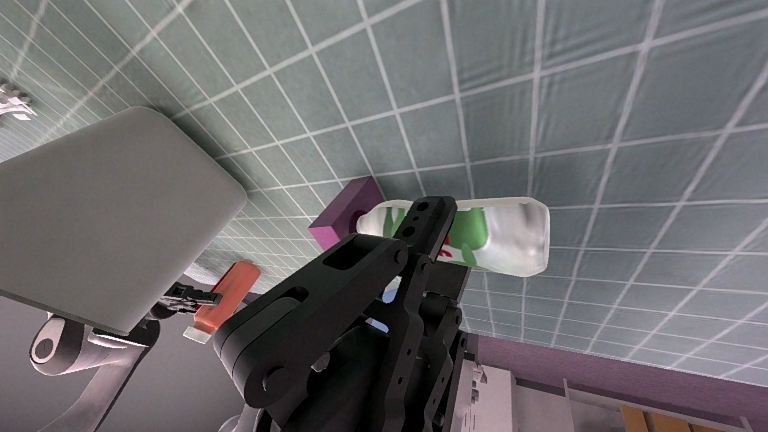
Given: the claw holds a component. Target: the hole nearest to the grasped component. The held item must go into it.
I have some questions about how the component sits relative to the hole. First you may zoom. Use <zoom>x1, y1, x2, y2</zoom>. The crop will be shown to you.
<zoom>300, 110, 520, 330</zoom>
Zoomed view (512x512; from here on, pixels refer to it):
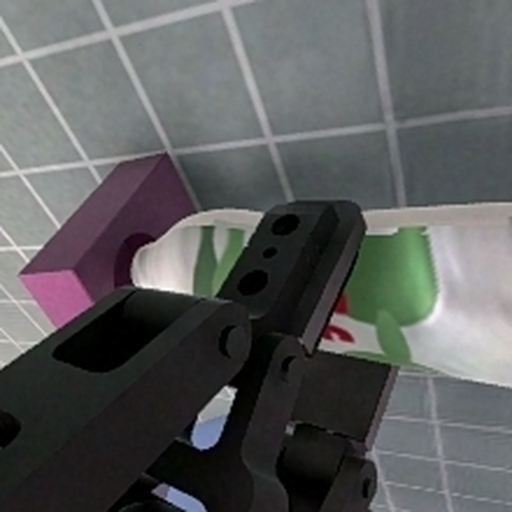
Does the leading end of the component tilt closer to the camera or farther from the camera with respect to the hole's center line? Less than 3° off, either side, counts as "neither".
Farther
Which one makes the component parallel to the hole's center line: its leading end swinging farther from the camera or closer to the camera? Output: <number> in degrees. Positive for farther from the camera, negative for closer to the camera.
-7.9
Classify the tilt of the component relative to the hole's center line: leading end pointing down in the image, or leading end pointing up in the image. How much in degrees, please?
Up, 6.2°
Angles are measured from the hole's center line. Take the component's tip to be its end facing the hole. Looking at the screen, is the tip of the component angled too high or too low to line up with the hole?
Too high
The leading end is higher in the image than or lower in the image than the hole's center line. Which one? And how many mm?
Higher, 3 mm
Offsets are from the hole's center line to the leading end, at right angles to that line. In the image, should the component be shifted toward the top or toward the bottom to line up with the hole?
Toward the bottom
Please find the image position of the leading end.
(148, 269)
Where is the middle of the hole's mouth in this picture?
(144, 278)
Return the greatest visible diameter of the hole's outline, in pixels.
93 px
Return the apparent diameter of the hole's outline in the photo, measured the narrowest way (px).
57 px
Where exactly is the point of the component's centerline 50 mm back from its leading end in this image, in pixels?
(276, 278)
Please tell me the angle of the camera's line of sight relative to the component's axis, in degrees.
45.3°
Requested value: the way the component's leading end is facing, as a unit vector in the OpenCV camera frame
[-0.77, -0.02, 0.64]
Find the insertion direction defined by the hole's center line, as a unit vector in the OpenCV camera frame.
[-0.85, 0.09, 0.53]
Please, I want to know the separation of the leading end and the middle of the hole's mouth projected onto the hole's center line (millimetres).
2 mm
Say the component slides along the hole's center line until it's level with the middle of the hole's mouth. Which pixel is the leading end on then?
(144, 269)
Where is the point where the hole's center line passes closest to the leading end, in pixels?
(148, 278)
